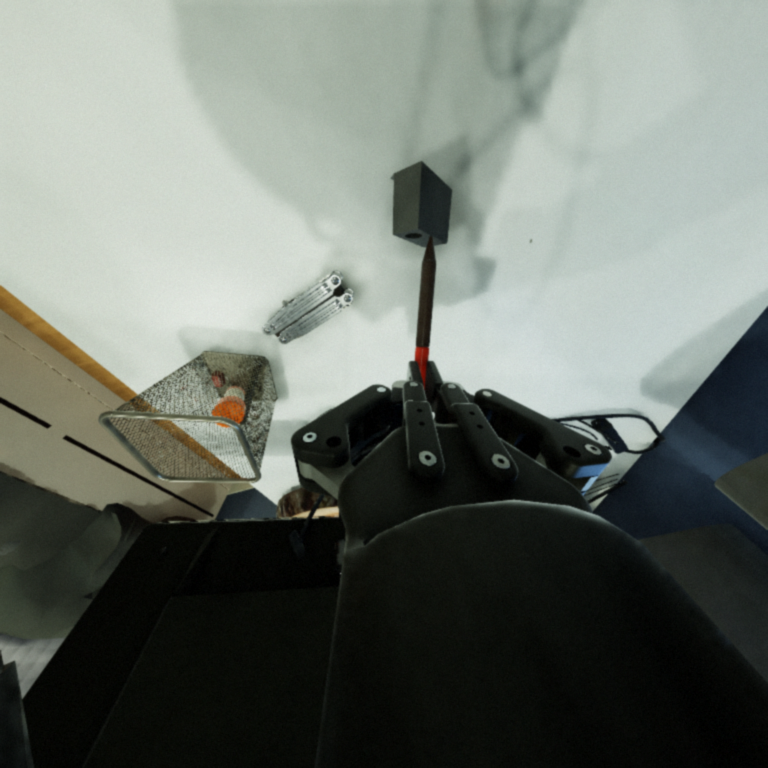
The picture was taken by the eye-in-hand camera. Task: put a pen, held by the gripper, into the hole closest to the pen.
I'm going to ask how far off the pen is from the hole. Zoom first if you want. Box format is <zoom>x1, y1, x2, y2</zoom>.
<zoom>380, 190, 480, 290</zoom>
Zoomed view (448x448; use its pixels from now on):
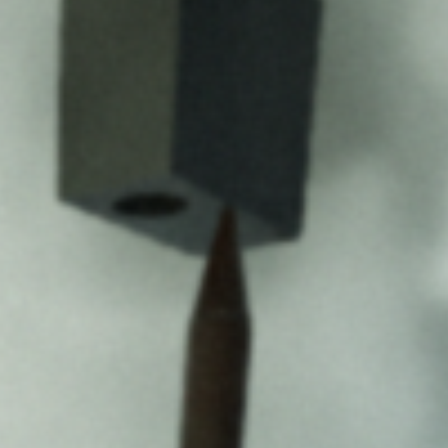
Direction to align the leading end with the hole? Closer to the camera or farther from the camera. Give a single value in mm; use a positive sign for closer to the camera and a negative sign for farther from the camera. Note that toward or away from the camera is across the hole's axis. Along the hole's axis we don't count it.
0.0
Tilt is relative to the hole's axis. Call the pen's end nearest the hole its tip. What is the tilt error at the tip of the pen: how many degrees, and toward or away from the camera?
9° away from the camera
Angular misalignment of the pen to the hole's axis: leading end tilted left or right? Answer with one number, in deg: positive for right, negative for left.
+1
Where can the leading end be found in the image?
(228, 209)
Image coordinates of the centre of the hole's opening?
(150, 205)
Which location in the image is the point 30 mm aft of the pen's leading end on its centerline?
(212, 418)
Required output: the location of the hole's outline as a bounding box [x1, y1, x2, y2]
[112, 193, 188, 217]
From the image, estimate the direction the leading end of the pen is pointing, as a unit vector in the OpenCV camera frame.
[0.05, -0.98, -0.18]
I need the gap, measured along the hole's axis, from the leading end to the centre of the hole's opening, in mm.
0.8 mm
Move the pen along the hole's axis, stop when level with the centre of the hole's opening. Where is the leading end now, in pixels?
(229, 203)
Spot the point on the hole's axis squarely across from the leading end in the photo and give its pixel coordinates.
(150, 212)
